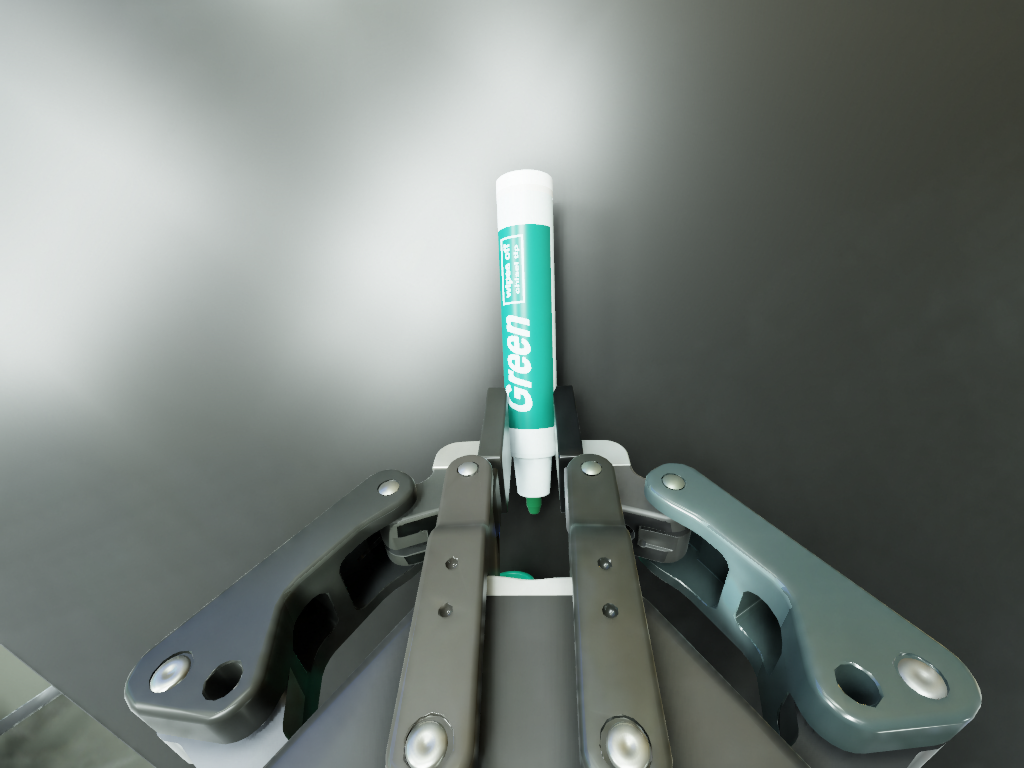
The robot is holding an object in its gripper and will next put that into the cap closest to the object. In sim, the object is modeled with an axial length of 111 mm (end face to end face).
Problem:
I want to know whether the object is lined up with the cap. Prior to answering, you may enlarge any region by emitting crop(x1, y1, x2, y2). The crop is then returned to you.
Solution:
crop(380, 350, 690, 660)
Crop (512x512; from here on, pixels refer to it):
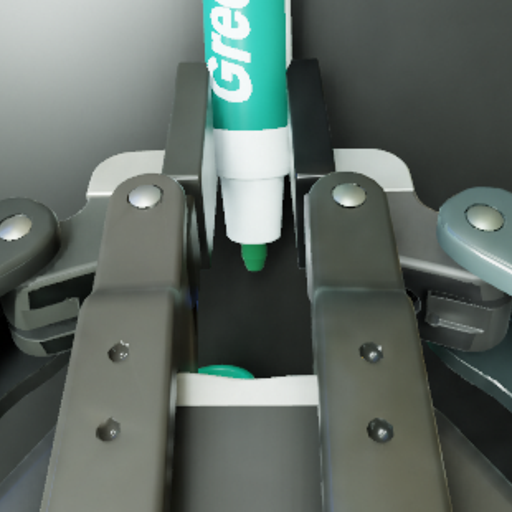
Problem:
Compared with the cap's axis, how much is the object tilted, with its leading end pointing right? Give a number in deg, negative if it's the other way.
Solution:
-1
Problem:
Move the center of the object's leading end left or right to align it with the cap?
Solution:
left
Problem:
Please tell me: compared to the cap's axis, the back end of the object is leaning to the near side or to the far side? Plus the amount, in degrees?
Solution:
1° to the near side
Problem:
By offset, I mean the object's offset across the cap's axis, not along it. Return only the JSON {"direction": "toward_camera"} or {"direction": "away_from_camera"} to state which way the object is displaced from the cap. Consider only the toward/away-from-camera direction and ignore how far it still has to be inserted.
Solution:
{"direction": "toward_camera"}
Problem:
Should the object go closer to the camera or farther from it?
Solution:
Farther
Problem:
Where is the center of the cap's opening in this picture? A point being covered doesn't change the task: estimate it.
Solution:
(217, 382)
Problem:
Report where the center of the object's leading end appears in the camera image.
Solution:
(254, 269)
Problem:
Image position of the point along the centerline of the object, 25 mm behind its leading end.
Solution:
(251, 150)
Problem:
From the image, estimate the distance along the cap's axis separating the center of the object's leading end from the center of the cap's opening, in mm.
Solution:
24.9
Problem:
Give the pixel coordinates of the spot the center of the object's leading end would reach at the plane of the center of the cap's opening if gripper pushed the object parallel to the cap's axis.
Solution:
(260, 386)
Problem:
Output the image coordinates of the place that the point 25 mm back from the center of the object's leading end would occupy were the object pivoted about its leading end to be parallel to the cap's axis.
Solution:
(249, 150)
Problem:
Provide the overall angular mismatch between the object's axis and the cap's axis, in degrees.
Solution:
2
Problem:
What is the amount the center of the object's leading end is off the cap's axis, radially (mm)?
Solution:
9.4
